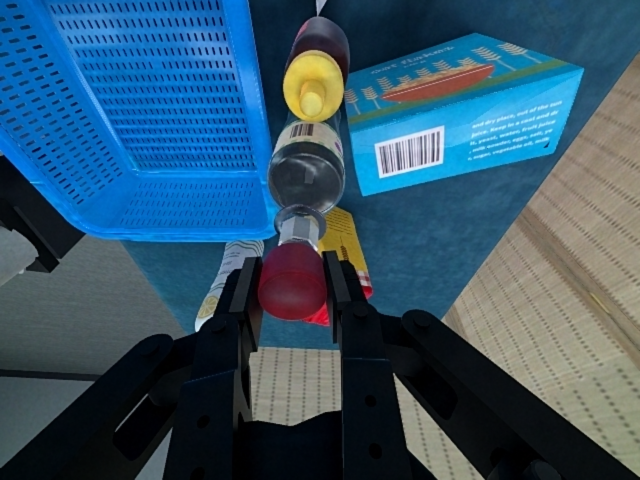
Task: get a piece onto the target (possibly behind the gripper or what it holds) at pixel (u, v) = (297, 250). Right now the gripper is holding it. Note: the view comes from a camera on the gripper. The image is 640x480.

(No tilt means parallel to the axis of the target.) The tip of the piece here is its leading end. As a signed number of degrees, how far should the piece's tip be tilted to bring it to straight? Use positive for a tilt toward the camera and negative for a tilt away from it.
+14°

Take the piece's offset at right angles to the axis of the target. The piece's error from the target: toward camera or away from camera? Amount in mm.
Toward camera, 11.8 mm.

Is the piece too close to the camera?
Yes.

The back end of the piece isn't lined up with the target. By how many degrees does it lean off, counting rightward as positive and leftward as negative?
+4°

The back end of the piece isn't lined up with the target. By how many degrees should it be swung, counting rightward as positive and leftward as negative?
-4°

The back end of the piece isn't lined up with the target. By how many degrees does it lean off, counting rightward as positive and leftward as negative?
+4°
